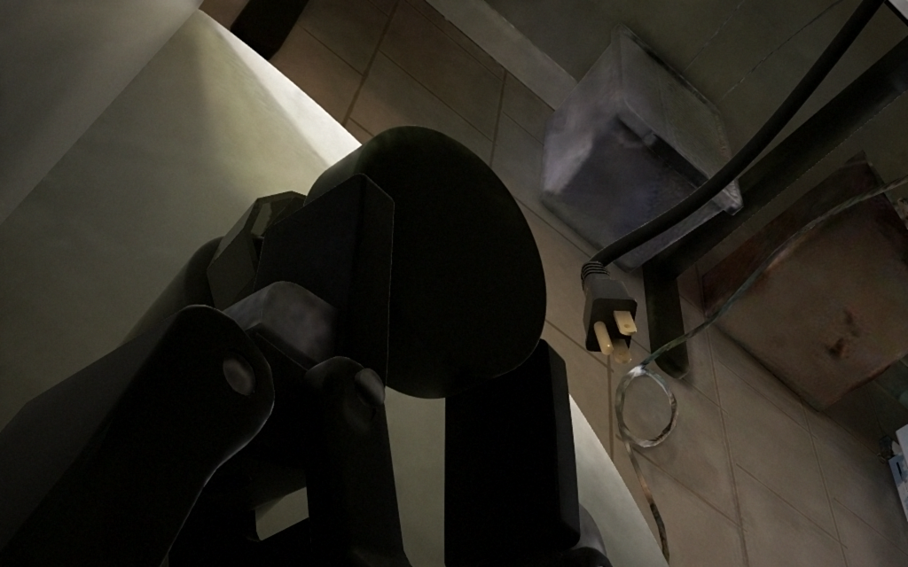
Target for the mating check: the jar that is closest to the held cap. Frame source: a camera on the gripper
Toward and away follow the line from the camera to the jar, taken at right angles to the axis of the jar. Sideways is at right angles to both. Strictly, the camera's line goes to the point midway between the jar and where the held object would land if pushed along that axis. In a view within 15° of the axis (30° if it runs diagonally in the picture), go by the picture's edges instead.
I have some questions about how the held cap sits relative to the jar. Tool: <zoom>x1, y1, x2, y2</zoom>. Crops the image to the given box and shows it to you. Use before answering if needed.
<zoom>170, 130, 590, 550</zoom>
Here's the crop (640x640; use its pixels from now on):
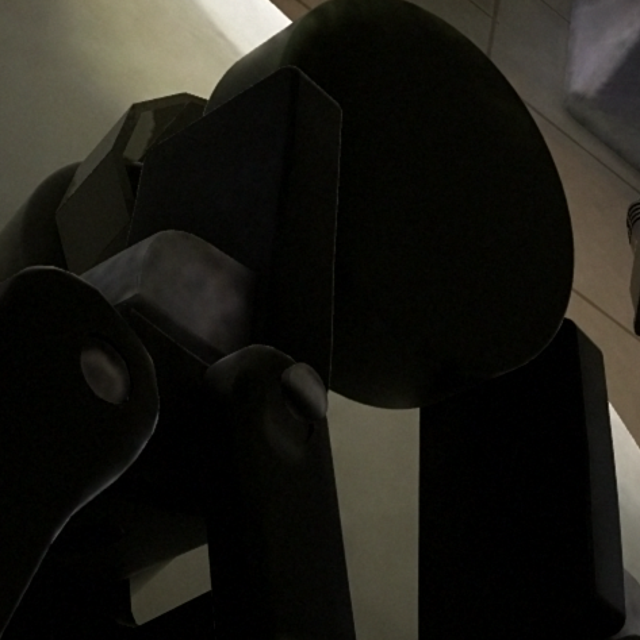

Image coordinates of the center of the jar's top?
(257, 222)

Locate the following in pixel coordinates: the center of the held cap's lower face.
(351, 224)

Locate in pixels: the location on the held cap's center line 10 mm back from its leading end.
(412, 190)

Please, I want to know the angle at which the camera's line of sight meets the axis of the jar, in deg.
57°

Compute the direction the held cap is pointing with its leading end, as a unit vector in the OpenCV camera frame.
[-0.69, 0.36, 0.63]

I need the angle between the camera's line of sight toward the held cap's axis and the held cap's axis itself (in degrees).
49°

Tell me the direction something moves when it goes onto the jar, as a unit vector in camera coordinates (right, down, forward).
[-0.64, 0.60, 0.48]

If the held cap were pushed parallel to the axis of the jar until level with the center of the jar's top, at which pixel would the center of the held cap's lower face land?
(310, 264)

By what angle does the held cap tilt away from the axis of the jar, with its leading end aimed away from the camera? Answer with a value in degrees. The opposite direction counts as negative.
12

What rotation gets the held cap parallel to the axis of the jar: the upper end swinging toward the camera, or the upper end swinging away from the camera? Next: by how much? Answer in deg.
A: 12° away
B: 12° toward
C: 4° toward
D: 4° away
A

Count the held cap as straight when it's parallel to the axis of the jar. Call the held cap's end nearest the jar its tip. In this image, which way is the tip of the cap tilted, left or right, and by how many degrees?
Left, 11 degrees

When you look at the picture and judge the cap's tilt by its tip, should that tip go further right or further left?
The tip should go further right.
